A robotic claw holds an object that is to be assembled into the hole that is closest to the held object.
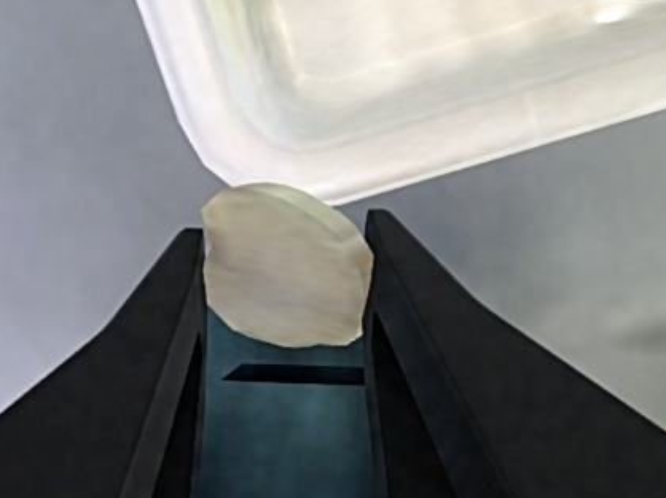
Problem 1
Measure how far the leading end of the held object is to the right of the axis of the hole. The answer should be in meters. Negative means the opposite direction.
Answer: 0.000
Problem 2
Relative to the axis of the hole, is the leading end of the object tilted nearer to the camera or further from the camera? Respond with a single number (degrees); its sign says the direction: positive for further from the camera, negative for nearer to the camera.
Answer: 22
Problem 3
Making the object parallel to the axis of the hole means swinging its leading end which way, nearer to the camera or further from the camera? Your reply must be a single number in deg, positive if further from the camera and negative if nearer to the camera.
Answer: -22
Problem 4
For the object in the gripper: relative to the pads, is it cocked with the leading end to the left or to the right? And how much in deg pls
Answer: 7° right
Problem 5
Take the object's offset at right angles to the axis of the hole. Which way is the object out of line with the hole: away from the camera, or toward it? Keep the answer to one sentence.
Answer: It is out of line away from the camera.
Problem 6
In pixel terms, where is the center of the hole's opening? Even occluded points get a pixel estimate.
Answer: [305, 374]
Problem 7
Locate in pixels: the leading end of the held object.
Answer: [299, 342]
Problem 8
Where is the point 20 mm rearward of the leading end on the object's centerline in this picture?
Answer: [288, 290]
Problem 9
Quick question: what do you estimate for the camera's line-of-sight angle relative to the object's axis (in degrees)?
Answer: 22
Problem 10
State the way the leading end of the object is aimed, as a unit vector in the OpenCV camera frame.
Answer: [0.05, 0.42, 0.91]
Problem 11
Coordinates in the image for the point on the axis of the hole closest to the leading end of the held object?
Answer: [304, 364]
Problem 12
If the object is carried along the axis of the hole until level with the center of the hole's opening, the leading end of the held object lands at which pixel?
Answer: [300, 352]
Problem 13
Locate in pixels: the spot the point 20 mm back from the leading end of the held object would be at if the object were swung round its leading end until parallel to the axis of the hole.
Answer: [286, 248]
